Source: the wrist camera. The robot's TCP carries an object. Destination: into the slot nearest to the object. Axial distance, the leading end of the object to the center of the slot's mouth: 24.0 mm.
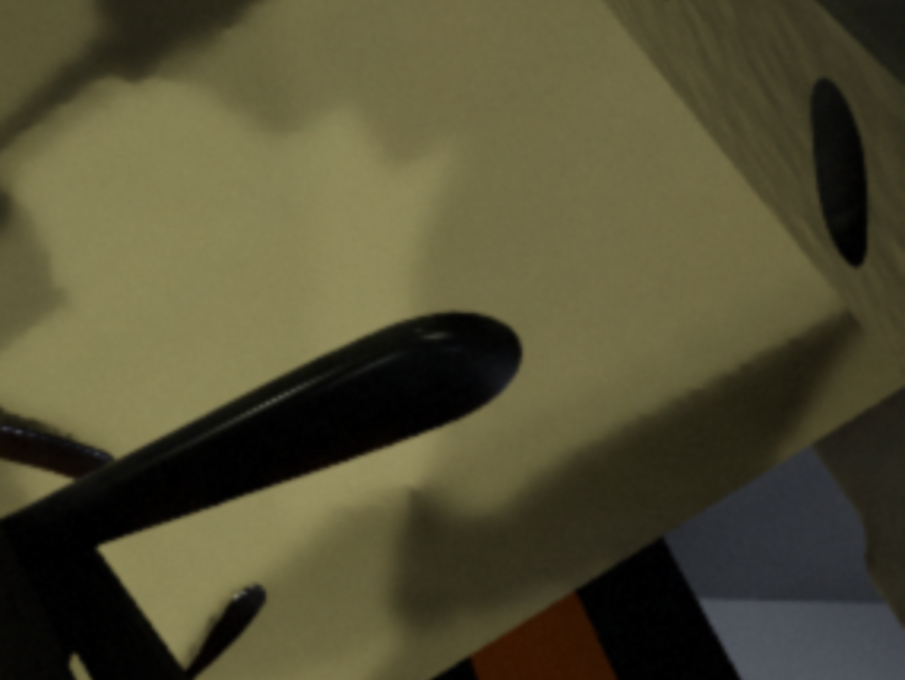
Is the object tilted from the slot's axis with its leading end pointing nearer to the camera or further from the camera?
nearer
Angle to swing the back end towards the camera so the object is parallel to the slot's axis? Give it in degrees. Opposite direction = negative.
2
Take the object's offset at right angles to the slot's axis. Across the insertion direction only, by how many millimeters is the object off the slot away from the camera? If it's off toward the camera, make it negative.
+6.7 mm
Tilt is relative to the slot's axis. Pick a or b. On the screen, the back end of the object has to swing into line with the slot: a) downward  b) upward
a
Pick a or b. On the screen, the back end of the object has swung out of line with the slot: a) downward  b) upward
b
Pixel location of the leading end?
(518, 336)
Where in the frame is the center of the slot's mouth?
(839, 183)
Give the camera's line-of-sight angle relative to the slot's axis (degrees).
77
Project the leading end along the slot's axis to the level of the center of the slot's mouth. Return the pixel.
(811, 185)
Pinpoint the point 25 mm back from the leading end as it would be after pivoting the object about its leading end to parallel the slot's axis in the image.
(294, 451)
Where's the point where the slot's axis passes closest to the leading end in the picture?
(518, 346)
